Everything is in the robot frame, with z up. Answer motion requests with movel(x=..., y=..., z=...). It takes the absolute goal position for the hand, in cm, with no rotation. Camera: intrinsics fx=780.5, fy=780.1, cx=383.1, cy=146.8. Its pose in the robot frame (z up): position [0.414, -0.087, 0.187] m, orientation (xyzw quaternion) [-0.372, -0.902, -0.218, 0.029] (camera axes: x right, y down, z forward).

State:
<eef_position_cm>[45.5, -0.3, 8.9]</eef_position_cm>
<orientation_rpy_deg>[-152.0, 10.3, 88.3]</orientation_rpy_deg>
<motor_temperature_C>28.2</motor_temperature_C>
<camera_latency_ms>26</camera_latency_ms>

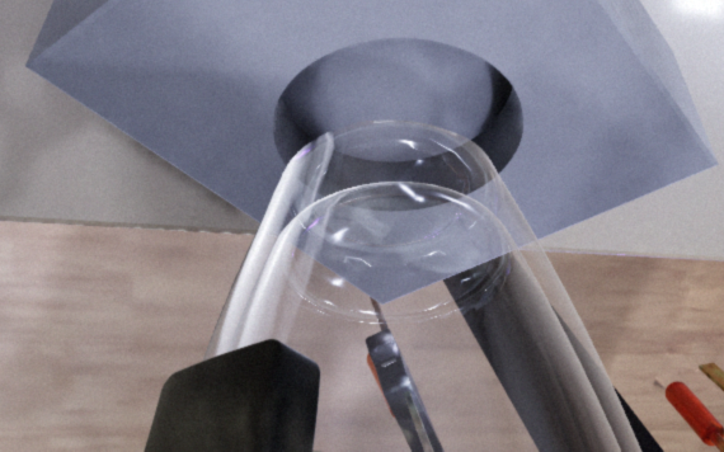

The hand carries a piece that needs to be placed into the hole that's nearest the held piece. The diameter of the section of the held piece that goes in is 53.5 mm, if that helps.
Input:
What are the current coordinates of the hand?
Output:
[45.5, -0.3, 8.9]
